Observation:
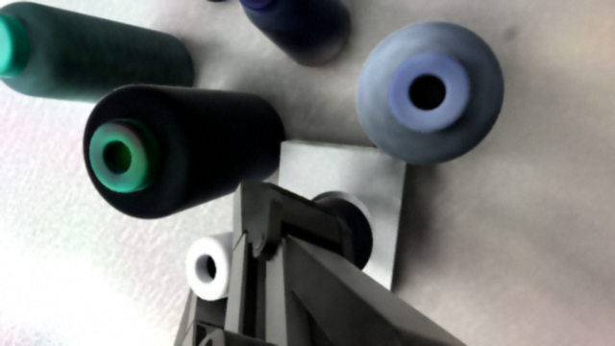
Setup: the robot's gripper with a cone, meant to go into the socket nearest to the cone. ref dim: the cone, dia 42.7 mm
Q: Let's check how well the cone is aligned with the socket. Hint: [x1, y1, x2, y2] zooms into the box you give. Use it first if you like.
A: [150, 46, 450, 346]
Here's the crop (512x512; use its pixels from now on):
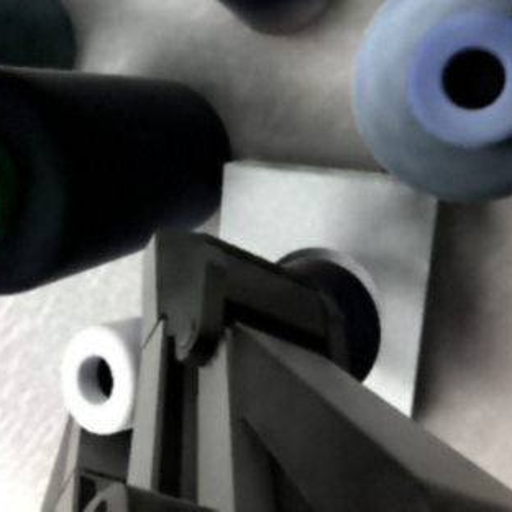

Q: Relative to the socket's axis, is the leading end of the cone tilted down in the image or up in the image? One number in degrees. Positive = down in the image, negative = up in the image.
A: 10

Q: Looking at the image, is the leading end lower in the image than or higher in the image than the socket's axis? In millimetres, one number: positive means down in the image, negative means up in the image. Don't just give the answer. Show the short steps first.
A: Leading end at (317, 327), socket at (318, 309)
Gap along the axis ≈ 24.2 mm
Pushed straight in, it lands at (331, 305)
Its miss has a component of 5.1 px up in the image
Scale that way ≈ 2.78 px/mm
Offset = 5.1 / 2.78 = 1.8 mm
=> -1.8

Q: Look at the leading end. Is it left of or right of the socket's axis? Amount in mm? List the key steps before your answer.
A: Leading end at (317, 327), socket at (318, 309)
Gap along the axis ≈ 24.2 mm
Pushed straight in, it lands at (331, 305)
Its miss has a component of 13.3 px right
Scale that way ≈ 2.85 px/mm
Offset = 13.3 / 2.85 = 4.7 mm
=> Right, 4.7 mm

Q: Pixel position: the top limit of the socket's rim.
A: (318, 247)

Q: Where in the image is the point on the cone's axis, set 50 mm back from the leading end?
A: (223, 349)

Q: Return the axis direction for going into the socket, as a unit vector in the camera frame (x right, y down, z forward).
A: [0.27, -0.15, 0.95]

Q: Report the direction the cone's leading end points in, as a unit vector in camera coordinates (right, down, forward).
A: [0.52, 0.05, 0.86]

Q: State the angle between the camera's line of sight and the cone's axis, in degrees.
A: 27°

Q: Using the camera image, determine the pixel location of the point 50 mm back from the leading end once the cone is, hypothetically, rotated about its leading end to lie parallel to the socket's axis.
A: (274, 397)

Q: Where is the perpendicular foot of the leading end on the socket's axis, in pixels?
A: (302, 332)

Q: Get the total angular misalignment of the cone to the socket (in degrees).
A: 19°
